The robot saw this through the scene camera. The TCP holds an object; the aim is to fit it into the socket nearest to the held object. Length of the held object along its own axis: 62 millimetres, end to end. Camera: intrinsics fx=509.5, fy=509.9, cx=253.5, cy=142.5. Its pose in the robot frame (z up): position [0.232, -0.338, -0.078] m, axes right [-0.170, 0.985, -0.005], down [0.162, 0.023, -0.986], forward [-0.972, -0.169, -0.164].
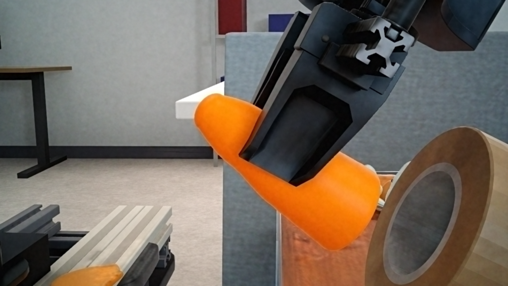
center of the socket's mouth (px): (418, 221)
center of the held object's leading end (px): (350, 210)
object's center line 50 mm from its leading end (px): (227, 133)
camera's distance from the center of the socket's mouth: 17.7 cm
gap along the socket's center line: 20.1 mm
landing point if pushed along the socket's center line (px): (402, 234)
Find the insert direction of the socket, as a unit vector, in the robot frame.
[-0.17, 0.88, -0.44]
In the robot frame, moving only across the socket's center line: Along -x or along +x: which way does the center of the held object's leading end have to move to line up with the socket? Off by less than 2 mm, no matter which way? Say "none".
+x
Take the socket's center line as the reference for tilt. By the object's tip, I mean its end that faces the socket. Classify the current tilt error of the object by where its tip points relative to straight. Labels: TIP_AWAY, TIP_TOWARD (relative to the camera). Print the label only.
TIP_AWAY
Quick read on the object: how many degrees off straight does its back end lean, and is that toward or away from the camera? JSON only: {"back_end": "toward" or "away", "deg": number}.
{"back_end": "toward", "deg": 10}
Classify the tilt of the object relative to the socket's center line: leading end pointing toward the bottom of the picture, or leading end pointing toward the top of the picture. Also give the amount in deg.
down, 6 deg
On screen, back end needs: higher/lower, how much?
Lower, 6°
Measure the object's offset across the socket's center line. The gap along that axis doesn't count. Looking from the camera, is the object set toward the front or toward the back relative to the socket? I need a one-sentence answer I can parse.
It is set toward the back.
